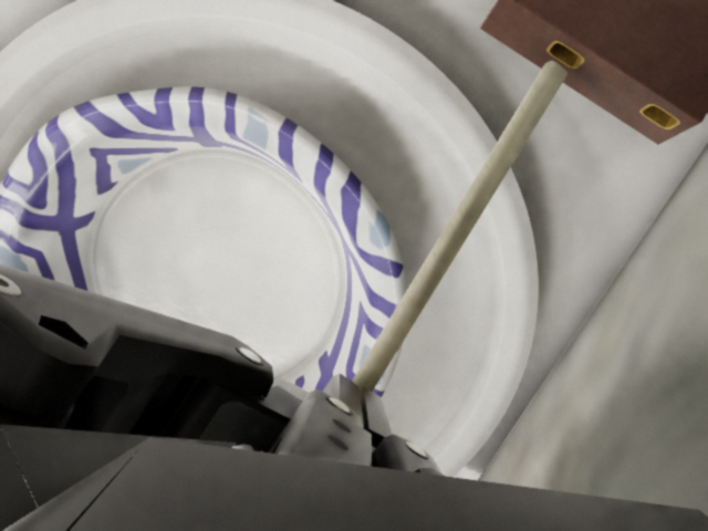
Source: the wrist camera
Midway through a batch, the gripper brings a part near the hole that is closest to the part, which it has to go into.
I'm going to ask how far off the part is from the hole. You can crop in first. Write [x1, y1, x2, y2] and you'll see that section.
[470, 10, 610, 150]
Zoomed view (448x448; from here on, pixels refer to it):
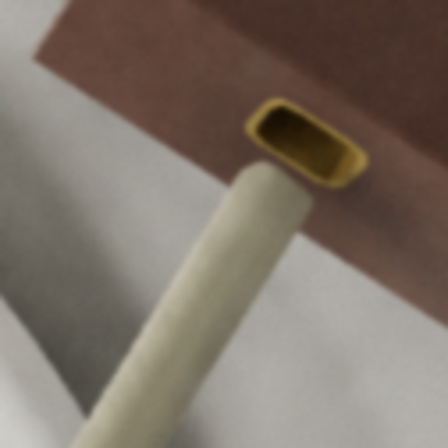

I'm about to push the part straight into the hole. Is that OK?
Not yet. Twist the part 10° counterclockwise, as seen from its rear end. Then slide it straight in.

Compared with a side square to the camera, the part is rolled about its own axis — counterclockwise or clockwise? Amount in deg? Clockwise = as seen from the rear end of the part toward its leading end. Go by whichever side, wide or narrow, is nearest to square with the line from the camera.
18° clockwise

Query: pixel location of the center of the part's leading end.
(279, 184)

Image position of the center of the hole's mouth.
(305, 144)

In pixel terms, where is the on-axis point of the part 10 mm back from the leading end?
(220, 280)

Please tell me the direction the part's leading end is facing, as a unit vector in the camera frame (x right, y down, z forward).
[0.53, -0.83, 0.15]

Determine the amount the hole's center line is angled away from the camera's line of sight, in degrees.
59

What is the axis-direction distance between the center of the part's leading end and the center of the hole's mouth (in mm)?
4.5

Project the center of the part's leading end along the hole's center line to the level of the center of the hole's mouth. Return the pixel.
(305, 141)

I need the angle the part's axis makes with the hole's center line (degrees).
0
